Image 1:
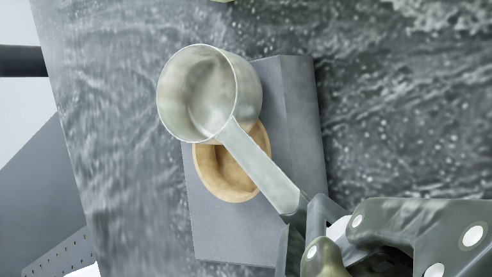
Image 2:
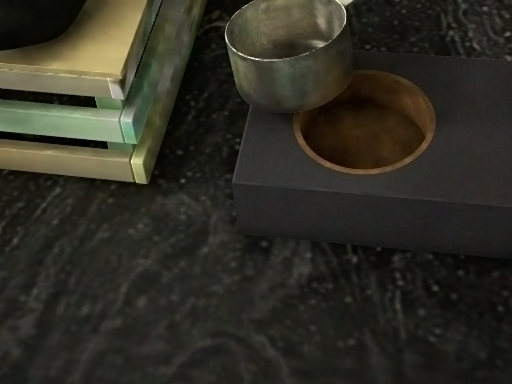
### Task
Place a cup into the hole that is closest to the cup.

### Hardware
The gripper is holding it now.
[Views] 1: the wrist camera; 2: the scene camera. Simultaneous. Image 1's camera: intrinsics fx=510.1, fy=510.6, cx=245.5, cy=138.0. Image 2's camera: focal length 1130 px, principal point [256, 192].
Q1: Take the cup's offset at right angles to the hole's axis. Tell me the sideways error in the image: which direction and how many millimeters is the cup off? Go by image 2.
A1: Left, 23.5 mm
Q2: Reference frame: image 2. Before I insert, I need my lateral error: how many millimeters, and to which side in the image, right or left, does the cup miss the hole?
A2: 23.5 mm, left
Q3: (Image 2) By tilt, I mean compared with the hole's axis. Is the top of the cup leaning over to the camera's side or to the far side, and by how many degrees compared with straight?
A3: To the far side, 9 degrees.
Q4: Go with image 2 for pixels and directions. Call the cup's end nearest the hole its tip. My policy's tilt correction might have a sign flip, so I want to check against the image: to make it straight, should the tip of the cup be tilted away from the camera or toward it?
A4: The tip should be tilted away from the camera.
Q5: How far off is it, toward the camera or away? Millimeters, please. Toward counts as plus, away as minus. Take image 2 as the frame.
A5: -12.5 mm
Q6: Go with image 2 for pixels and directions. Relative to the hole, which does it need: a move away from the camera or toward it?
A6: toward
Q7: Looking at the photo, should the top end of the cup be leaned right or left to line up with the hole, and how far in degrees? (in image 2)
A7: Right, 6°
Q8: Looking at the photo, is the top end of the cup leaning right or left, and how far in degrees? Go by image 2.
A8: Left, 6°
